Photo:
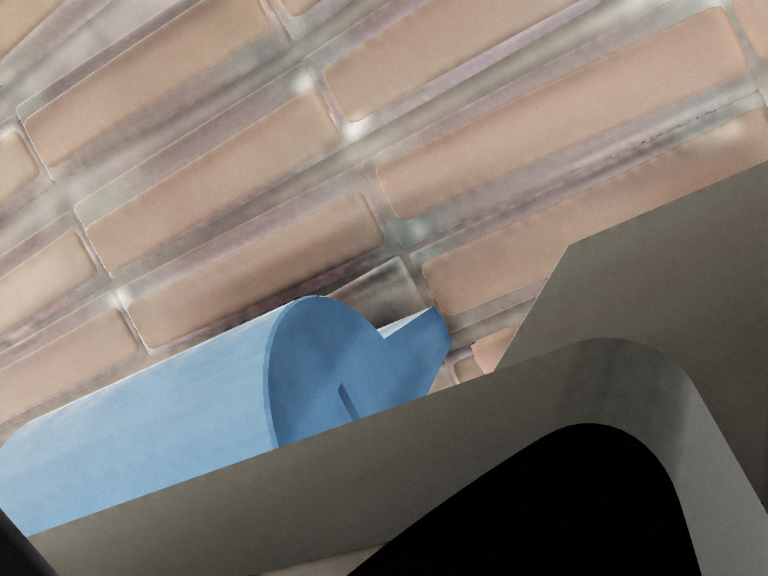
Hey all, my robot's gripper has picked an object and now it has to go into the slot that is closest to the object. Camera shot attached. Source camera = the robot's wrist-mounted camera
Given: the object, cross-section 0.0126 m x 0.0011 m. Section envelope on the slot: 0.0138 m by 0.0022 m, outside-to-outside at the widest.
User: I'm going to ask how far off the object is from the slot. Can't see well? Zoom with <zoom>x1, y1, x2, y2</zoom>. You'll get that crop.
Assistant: <zoom>340, 290, 610, 560</zoom>
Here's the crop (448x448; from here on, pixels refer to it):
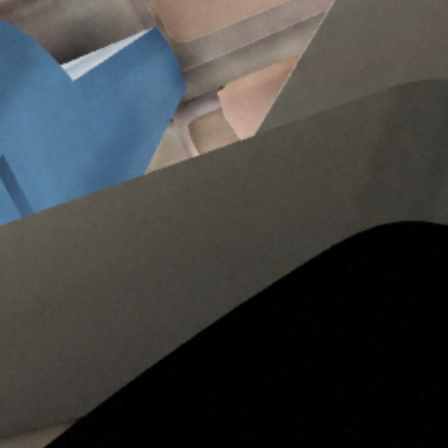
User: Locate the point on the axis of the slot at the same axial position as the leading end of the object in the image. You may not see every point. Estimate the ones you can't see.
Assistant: (254, 145)
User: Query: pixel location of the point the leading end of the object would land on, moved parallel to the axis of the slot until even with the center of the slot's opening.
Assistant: (22, 231)
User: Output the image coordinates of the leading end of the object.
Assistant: (247, 151)
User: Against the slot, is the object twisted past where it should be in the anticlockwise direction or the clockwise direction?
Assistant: anticlockwise
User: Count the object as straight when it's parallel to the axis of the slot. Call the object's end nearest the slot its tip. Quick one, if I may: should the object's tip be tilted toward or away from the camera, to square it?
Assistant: Toward
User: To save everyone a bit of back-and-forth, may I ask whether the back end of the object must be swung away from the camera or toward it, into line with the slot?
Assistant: Away
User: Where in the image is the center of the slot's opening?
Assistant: (32, 224)
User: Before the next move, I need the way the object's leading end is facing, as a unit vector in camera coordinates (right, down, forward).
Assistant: [-0.77, 0.35, 0.54]
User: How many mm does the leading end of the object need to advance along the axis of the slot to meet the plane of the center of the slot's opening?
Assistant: 22.8 mm
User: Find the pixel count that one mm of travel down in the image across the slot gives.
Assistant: 11.2
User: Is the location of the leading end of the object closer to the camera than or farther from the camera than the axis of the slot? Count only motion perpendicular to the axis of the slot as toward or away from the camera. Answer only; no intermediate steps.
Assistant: Closer
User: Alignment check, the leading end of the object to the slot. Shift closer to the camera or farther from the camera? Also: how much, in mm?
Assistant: Farther, 2.0 mm
